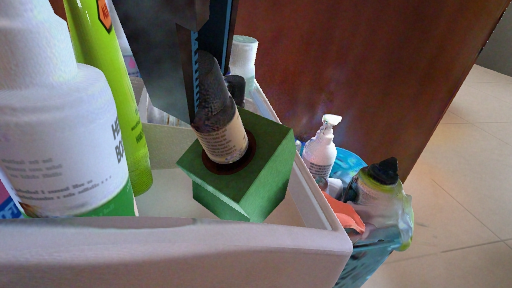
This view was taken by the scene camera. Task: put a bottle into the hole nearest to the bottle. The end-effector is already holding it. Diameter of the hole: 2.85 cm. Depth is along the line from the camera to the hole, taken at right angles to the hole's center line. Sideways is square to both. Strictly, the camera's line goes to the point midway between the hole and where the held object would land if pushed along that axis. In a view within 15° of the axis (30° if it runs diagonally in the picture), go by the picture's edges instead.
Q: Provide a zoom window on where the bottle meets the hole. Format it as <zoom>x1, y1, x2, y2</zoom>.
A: <zoom>140, 60, 300, 220</zoom>
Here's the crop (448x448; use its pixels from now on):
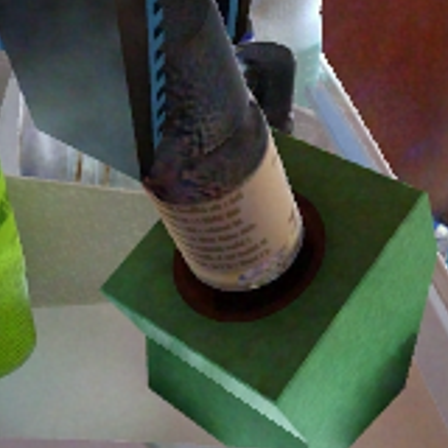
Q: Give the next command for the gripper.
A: Tilt the bottle's back end 4° to the left and 3° away from the viewer, pivoting on its leading end. Then guide it straight in.
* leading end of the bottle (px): [245, 241]
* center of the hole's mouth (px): [247, 249]
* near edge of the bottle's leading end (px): [272, 285]
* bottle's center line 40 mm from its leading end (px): [183, 107]
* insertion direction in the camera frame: [0.23, 0.53, 0.82]
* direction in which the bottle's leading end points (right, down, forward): [0.15, 0.53, 0.84]
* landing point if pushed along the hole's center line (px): [250, 249]
